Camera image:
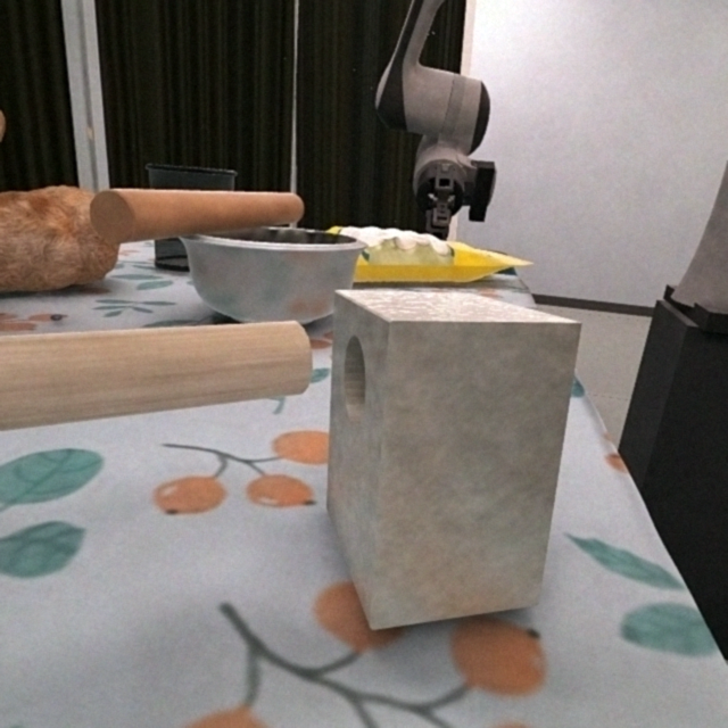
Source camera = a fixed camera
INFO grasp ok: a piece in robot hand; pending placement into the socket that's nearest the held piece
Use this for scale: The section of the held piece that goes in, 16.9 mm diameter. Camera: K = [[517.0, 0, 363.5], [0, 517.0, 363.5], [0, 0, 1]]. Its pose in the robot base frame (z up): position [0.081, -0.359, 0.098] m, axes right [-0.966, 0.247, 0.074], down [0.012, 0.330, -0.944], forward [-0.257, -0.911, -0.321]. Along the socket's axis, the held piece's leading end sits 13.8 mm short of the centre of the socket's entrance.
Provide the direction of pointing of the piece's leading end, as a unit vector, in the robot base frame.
[-0.97, -0.25, 0.00]

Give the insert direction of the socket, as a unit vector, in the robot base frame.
[-1.00, 0.00, 0.00]

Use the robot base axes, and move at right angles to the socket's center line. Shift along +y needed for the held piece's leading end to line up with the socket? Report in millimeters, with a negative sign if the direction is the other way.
-1.5

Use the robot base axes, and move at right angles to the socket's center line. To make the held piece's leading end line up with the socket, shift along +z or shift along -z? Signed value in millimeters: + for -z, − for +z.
+6.6

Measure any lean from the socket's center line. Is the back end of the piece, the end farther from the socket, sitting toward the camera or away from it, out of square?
Toward the camera

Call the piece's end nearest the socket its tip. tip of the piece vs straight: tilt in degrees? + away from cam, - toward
+14°
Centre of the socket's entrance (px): [353, 380]
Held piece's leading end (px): [299, 357]
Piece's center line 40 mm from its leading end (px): [107, 374]
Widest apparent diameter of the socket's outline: 90 px
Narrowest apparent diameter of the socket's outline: 22 px
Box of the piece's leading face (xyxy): [286, 321, 314, 393]
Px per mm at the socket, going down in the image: 4.1
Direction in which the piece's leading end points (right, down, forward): [0.87, -0.09, 0.48]
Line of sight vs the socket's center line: 76°
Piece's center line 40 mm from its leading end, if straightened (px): [111, 359]
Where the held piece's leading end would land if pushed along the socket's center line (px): [357, 357]
